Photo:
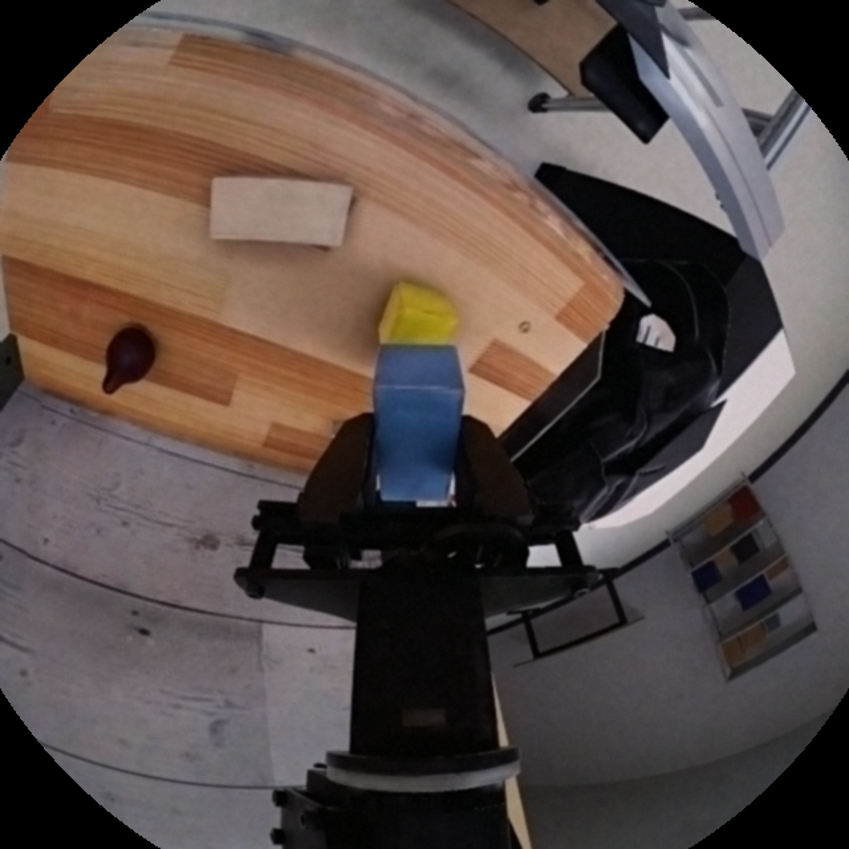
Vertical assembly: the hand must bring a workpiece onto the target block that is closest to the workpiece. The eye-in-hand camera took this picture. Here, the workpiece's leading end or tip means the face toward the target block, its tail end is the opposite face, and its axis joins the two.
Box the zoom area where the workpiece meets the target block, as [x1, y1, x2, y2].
[280, 290, 540, 550]
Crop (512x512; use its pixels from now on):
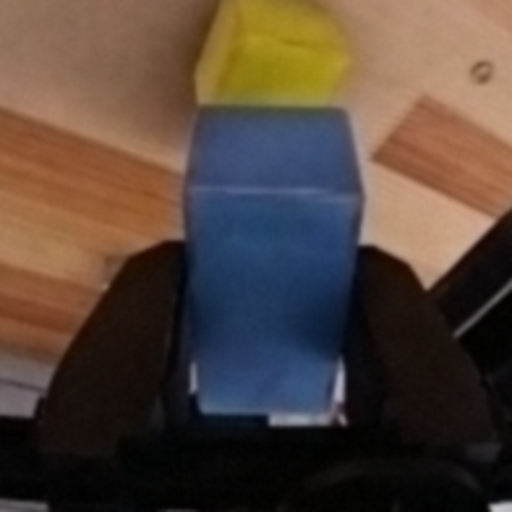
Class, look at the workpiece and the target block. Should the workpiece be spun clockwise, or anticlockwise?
clockwise
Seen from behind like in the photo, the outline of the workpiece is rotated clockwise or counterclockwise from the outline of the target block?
counterclockwise
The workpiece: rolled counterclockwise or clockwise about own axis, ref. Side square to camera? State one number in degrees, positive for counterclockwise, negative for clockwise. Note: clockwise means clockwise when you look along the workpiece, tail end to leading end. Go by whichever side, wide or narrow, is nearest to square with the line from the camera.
-2
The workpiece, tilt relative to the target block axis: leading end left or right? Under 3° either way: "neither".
Right
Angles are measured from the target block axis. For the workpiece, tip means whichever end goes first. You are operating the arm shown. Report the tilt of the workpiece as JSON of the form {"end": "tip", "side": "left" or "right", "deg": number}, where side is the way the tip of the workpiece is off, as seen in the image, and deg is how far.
{"end": "tip", "side": "right", "deg": 7}
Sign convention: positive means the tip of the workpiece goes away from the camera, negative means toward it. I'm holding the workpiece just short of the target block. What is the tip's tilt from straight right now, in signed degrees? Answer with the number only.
5
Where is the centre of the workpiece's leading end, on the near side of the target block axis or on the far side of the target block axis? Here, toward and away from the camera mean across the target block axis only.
Far side
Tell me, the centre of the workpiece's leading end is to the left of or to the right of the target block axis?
Left
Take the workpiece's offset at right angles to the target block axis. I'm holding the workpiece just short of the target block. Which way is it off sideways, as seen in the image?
Left.
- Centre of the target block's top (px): (277, 95)
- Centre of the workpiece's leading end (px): (267, 225)
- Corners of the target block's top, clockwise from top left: (242, 25), (357, 58), (306, 156), (199, 132)
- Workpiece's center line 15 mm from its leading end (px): (268, 273)
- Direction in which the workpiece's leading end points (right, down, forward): [-0.03, -0.68, 0.73]
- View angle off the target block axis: 33°
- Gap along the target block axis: 32.7 mm
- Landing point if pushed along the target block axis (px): (248, 137)
